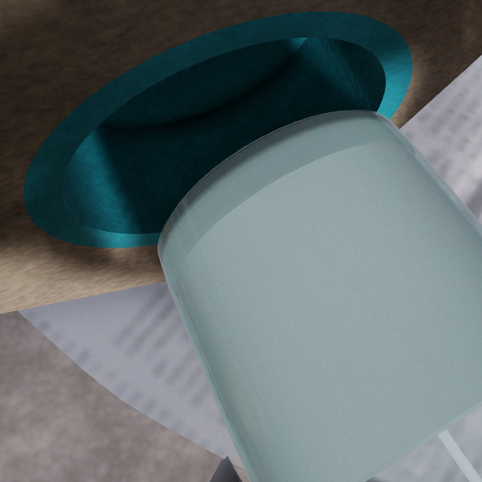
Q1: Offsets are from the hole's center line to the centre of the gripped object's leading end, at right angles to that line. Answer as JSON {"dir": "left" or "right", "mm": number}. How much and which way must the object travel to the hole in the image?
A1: {"dir": "left", "mm": 3.9}
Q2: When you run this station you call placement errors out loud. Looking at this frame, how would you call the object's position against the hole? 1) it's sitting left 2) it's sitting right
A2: 2
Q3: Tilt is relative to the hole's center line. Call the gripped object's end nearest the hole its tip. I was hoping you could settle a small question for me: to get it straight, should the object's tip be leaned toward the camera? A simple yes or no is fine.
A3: Yes
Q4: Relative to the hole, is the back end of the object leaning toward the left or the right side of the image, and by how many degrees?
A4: Toward the right side, 5.1 degrees
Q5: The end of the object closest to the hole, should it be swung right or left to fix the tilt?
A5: It should be swung right.
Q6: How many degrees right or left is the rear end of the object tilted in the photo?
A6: 5.1° right.
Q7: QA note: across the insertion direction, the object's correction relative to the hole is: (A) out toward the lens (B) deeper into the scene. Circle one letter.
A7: A
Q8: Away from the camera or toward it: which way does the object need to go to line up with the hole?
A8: toward
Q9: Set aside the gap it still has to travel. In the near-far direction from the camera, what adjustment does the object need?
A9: Move it nearer the camera.
